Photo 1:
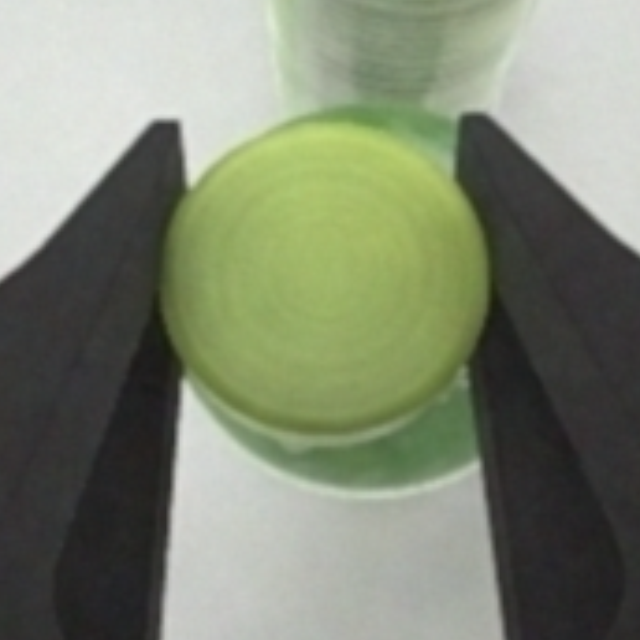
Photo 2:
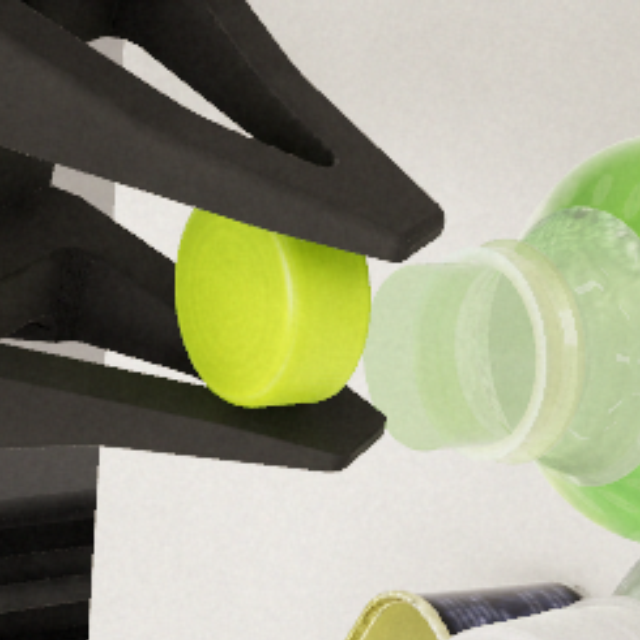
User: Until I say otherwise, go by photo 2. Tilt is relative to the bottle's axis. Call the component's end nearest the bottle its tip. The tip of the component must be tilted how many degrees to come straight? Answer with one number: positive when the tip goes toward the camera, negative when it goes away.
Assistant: +2°
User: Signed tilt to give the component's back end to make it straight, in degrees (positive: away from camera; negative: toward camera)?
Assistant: +2°
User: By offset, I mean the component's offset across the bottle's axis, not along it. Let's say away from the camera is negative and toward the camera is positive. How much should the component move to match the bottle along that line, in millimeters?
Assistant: +4.3 mm
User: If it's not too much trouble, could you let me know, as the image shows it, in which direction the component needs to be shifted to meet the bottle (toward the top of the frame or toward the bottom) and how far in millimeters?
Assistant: Toward the bottom of the frame, 10.2 mm
